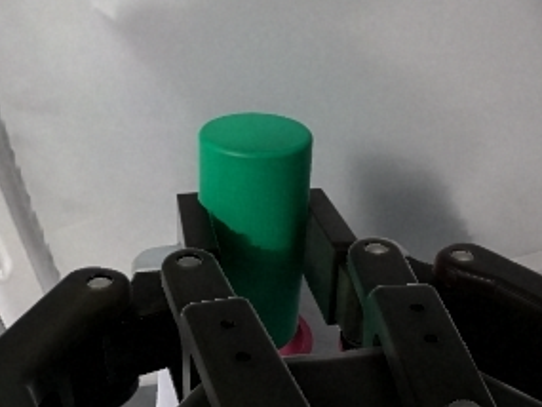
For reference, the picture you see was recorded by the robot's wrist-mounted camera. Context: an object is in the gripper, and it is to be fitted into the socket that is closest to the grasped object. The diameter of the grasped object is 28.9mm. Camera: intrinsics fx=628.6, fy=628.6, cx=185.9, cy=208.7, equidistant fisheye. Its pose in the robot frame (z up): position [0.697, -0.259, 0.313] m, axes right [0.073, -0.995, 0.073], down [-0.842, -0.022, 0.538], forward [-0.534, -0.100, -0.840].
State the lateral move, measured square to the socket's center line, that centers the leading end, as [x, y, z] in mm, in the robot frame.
[0.0, -2.2, 0.3]

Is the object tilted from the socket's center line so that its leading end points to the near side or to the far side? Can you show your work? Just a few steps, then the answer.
If it were straight, the object would be seen about 48° from end-on
It's seen about 51° from end-on
Its tail end leans 51 - 48 = 3° to the far side, so its leading end points to the near side
Final answer: near side

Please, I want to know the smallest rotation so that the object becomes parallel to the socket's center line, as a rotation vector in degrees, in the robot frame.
[0, -4, -5]

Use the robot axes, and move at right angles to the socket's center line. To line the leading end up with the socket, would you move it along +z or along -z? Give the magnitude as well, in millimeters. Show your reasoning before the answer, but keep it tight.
Move right ≈ 2.2 mm, along [0.00, -0.96, 0.28]
Move to the far side ≈ 0.3 mm, along [0.00, -0.28, -0.96]
z: 2.2 × 0.28 + 0.3 × -0.96 = 0.3 mm
Final answer: 0.3 mm +z

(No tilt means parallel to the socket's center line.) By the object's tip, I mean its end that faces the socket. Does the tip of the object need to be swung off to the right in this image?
No.

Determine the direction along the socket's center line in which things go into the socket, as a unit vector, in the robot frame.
[-1.00, 0.00, 0.00]

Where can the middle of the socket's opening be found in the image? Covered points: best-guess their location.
(254, 333)

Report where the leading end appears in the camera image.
(248, 326)

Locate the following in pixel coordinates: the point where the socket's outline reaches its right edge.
(304, 342)

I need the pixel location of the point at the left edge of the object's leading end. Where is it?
(200, 320)

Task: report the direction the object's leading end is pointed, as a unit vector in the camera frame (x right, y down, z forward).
[0.02, 0.88, 0.48]

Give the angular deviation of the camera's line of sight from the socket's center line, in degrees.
47

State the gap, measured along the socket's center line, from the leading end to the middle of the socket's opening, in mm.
2.8

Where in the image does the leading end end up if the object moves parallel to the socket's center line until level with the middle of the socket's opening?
(247, 332)

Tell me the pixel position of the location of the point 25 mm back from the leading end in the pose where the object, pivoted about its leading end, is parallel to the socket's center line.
(260, 258)
